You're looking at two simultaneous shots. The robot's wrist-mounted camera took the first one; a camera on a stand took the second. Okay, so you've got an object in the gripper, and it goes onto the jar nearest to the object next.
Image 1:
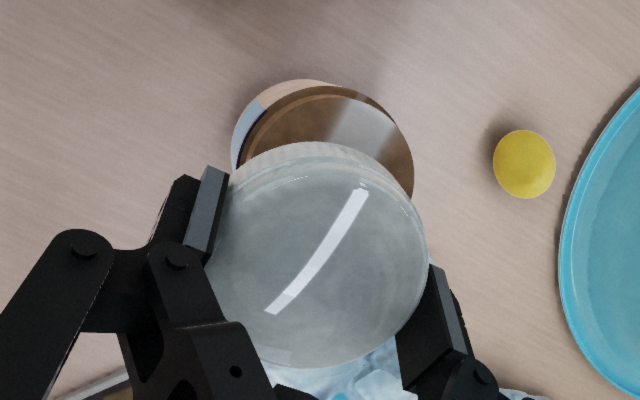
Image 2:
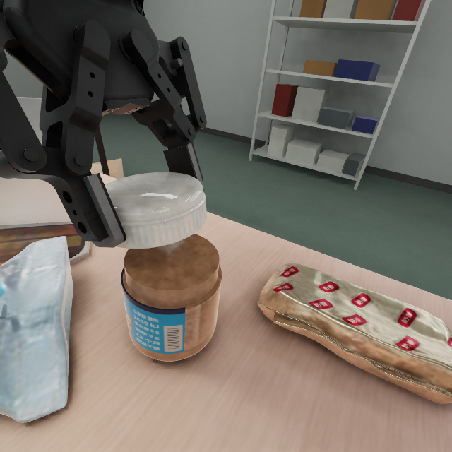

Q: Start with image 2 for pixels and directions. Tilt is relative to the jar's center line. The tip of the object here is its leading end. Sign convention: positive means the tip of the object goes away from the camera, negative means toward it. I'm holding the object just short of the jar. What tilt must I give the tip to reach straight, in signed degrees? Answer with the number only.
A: 5
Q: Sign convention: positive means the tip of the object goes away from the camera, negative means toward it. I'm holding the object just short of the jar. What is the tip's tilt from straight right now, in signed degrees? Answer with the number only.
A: -5
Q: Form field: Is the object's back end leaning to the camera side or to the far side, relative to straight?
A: The back end leans 5° to the far side.
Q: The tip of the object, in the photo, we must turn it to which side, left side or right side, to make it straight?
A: left
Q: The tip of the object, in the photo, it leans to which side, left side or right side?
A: right
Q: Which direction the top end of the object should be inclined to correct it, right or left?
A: It should be inclined to the right.
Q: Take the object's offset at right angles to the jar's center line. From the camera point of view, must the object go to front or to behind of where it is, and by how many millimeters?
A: To front, 15.3 mm
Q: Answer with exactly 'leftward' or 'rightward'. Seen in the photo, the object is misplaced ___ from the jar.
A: leftward
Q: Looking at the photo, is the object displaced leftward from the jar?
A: Yes
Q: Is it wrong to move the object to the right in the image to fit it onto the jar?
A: No
